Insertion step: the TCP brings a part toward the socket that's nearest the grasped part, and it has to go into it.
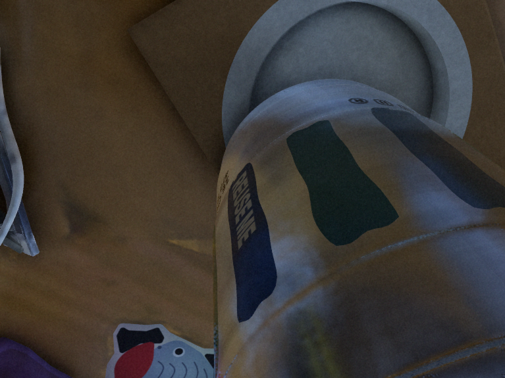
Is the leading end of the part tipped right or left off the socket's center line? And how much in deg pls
right, 2°

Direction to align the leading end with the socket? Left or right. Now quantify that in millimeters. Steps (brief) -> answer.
Leading end at (318, 172), socket at (351, 114)
Gap along the axis ≈ 7.2 mm
Pushed straight in, it lands at (311, 166)
Its miss has a component of 37.0 px left
Scale that way ≈ 2.79 px/mm
Offset = 37.0 / 2.79 = 13.3 mm
=> right, 13.3 mm

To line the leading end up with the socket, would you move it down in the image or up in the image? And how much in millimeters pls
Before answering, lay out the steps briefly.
Leading end at (318, 172), socket at (351, 114)
Gap along the axis ≈ 7.2 mm
Pushed straight in, it lands at (311, 166)
Its miss has a component of 50.6 px down in the image
Scale that way ≈ 2.83 px/mm
Offset = 50.6 / 2.83 = 17.9 mm
=> up, 17.9 mm

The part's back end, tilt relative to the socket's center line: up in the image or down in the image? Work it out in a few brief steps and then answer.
Leading end at (318, 172)
50 mm back along its center line: (368, 274)
If it were straight, that would be at (382, 240)
The difference has a component of 35.4 px down in the image
At about 3.7 px/mm, that's 35.4 / 3.7 = 9.6 mm
Its back end leans asin(9.6 / 50) = 11° that way, so its leading end points up in the image
=> down

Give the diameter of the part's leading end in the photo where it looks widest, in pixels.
199 px

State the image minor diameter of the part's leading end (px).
164 px

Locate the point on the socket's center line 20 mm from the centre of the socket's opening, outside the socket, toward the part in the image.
(376, 127)

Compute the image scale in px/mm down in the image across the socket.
2.9

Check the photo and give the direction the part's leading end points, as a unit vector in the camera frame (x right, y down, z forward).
[-0.13, -0.53, 0.84]

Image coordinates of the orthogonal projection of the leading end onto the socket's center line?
(360, 118)
